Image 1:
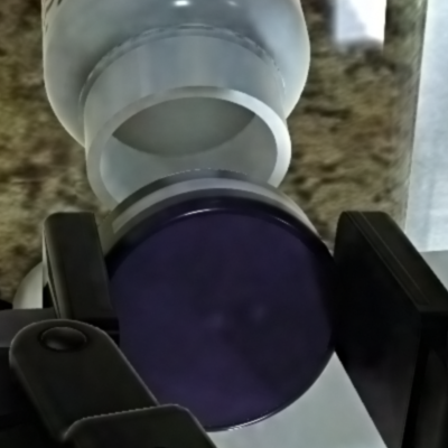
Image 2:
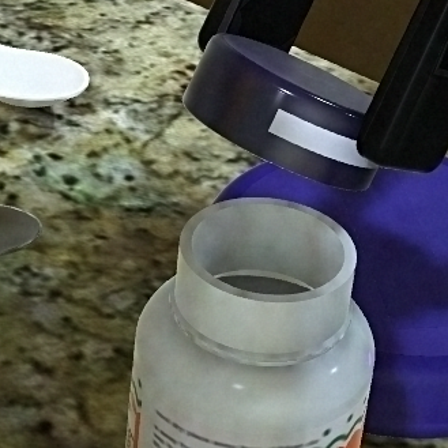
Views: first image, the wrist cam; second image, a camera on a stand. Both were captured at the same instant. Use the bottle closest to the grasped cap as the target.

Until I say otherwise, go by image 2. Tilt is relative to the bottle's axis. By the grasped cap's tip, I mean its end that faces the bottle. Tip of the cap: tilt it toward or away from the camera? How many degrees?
Away, 21°
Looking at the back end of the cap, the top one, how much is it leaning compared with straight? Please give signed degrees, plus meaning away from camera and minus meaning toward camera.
+21°
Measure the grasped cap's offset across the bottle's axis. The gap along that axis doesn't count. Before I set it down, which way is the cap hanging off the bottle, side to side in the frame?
Left
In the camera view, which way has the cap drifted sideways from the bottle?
To the left
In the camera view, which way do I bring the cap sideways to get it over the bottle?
To the right
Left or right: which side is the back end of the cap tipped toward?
Right
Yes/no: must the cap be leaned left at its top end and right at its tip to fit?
yes
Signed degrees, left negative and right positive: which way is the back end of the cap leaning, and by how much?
+18°
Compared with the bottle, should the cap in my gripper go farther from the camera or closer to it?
It should go farther from the camera.
